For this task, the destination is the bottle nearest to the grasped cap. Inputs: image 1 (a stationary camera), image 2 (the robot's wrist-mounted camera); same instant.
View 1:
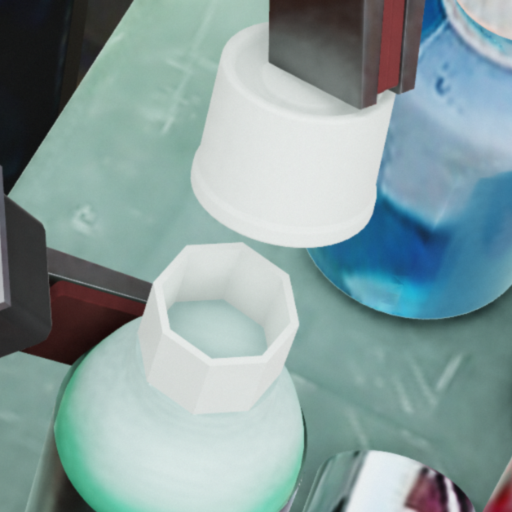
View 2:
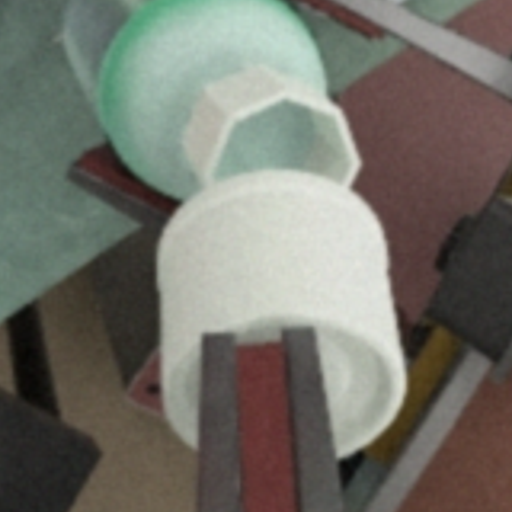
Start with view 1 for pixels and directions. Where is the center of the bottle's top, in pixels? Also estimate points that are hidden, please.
(226, 303)
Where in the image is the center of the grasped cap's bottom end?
(280, 196)
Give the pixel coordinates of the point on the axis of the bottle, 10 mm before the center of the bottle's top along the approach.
(236, 273)
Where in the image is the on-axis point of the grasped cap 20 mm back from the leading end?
(302, 99)
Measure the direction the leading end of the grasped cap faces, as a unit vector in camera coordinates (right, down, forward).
[-0.17, 0.79, 0.60]
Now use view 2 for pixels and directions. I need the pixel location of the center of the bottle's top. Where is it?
(284, 169)
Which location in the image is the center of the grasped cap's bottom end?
(270, 254)
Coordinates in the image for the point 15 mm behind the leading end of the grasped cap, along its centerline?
(278, 334)
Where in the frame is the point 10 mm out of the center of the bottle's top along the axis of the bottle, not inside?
(304, 191)
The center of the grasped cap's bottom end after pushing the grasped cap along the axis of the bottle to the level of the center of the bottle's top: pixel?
(229, 197)
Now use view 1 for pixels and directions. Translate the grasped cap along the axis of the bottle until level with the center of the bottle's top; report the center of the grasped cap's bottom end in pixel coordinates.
(256, 266)
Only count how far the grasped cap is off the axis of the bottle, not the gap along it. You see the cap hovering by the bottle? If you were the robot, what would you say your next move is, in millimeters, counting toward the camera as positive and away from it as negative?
+9.3 mm
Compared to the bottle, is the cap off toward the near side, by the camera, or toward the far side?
Toward the far side, 9.3 mm.
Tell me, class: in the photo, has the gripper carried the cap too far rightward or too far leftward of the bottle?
It has carried it too far rightward.
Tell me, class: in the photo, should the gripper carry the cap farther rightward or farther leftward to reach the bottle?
It should carry it farther leftward.
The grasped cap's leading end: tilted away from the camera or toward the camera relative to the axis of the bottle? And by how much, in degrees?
toward, 20.5°
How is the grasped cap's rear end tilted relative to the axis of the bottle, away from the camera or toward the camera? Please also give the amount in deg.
away, 20.5°
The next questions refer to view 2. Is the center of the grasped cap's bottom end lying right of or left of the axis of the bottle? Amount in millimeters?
left, 8.8 mm
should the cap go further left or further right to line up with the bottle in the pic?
further right
